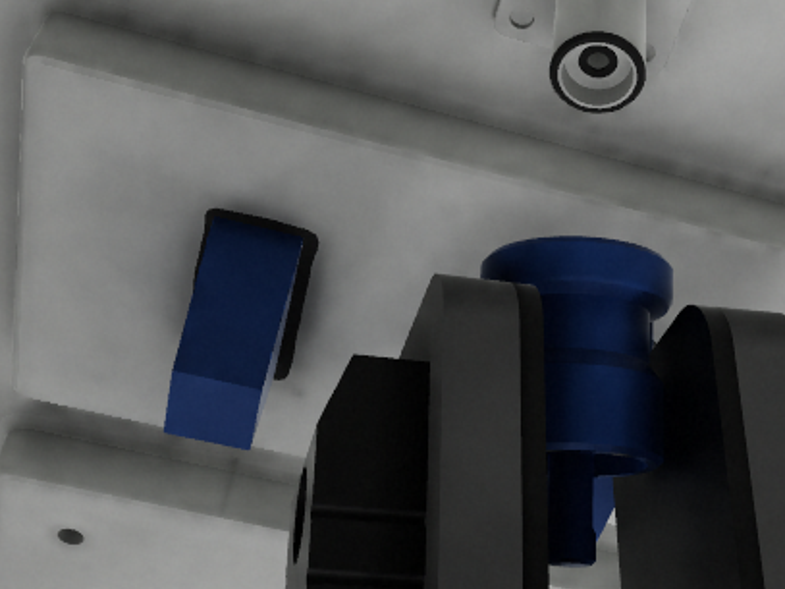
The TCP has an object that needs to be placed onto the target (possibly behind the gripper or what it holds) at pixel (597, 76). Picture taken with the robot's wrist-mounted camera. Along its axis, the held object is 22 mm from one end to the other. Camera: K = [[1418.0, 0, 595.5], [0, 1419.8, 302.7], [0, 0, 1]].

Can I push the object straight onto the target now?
No. Tilt the object's rear end 31 deg nearer to the camera, pivoting on its leading end. Move the object 1 mm to the right. Then guide it straight on.
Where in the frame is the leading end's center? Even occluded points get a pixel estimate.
(577, 264)
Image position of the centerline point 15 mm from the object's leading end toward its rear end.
(571, 464)
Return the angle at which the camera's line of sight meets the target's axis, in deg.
35
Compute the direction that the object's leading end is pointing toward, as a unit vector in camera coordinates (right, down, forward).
[0.02, -0.96, 0.27]
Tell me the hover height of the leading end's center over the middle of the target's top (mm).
24
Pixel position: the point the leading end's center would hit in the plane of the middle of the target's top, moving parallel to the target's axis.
(587, 77)
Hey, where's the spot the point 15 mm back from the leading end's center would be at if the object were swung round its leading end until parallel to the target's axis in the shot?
(568, 415)
